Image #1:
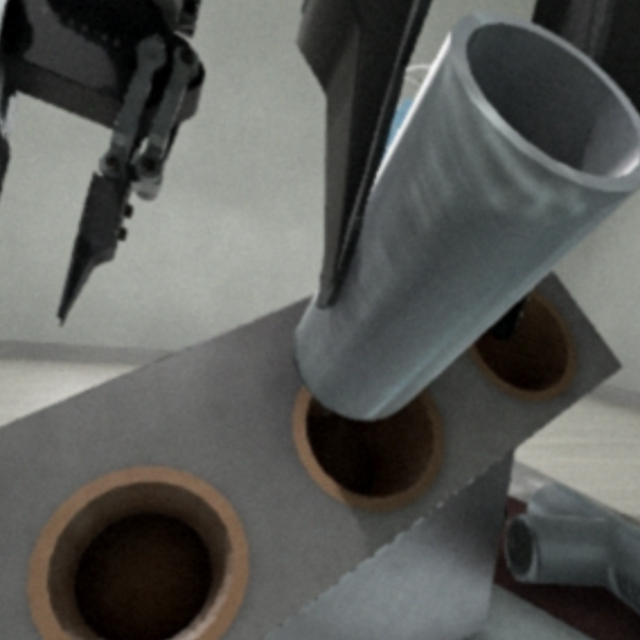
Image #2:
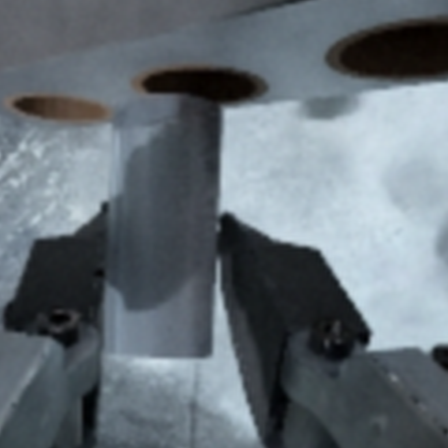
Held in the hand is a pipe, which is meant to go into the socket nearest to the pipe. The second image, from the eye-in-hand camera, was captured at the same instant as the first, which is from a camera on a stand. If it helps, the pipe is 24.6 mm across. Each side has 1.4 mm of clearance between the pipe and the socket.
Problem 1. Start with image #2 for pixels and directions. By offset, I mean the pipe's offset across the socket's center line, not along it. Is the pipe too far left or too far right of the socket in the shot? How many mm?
Left, 6.7 mm
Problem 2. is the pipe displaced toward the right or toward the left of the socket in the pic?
toward the left
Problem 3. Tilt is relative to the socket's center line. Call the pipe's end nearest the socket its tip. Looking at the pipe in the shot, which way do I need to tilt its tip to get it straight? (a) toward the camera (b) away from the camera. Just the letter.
a
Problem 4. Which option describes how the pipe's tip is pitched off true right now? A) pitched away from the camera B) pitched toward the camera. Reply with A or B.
A
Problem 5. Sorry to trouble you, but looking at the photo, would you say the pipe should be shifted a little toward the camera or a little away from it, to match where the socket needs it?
away
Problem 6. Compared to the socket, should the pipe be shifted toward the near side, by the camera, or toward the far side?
Toward the far side, 10.0 mm.
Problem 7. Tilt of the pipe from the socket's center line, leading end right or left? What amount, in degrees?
Left, 1°
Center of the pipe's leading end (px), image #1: [355, 359]
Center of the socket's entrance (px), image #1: [372, 429]
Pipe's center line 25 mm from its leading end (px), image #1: [420, 275]
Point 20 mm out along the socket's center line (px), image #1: [418, 392]
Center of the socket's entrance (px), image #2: [198, 87]
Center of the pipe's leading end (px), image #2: [167, 113]
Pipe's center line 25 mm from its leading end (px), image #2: [162, 225]
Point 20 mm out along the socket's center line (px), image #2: [192, 172]
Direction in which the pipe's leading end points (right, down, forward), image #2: [0.04, -1.00, 0.00]
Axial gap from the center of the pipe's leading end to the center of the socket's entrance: 8.9 mm
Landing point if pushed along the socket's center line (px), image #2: [170, 72]
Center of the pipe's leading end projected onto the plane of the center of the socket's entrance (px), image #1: [340, 378]
